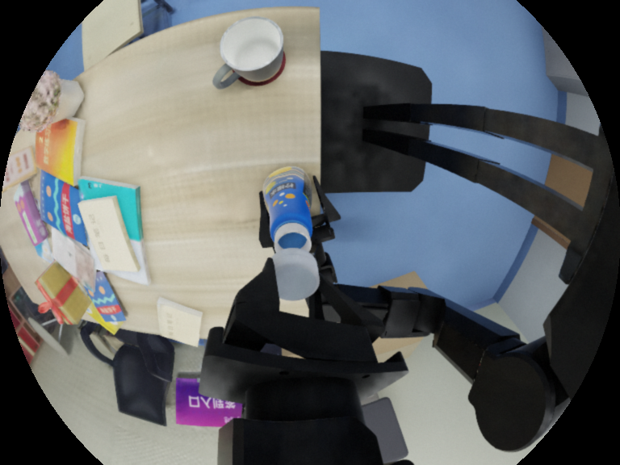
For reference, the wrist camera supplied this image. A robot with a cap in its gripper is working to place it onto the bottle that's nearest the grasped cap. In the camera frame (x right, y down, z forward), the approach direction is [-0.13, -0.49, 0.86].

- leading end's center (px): (292, 267)
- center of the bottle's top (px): (292, 246)
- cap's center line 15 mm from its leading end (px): (293, 279)
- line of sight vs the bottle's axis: 33 degrees
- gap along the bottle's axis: 28.6 mm
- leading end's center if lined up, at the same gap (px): (295, 265)
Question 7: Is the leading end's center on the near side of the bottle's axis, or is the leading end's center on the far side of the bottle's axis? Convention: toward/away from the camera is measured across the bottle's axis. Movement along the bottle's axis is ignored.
far side
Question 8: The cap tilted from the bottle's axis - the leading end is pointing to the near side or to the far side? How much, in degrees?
1 degree to the near side
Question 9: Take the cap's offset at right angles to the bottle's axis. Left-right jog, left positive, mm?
-2.3 mm
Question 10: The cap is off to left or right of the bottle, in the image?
Left
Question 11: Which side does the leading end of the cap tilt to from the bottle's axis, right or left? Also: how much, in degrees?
1 degree right
